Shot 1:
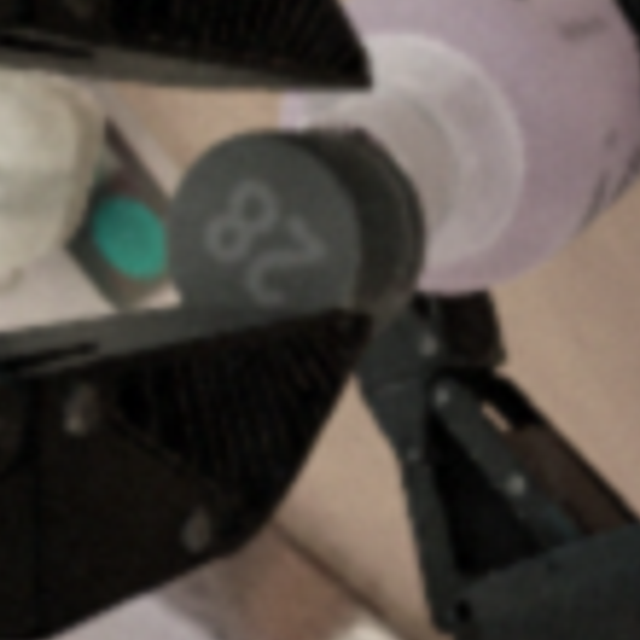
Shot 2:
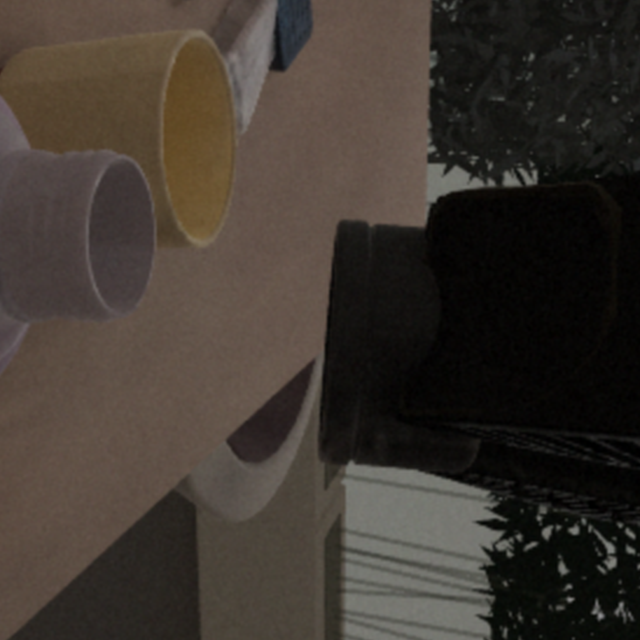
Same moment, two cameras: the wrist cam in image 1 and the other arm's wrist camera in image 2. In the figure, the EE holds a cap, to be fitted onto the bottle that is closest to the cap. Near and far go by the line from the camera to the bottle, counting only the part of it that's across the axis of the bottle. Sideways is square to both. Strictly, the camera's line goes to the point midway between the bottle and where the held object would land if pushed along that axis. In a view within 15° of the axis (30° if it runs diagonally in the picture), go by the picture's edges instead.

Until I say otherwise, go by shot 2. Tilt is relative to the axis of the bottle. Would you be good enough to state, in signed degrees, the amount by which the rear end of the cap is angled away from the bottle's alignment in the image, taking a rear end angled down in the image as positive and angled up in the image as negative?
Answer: +2°

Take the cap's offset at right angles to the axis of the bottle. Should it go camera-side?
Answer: No.

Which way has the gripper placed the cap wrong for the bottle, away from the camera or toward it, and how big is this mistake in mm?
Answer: Toward the camera, 3.4 mm.

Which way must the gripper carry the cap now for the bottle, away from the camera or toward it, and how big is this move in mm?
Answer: Away from the camera, 3.4 mm.

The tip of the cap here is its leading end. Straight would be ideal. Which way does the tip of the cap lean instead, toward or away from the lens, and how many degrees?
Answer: Toward the lens, 14°

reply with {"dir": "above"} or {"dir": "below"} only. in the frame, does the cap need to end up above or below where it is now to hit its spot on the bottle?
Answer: {"dir": "above"}

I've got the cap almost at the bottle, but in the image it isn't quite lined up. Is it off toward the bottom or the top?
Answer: bottom

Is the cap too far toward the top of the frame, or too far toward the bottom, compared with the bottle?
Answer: Too far toward the bottom
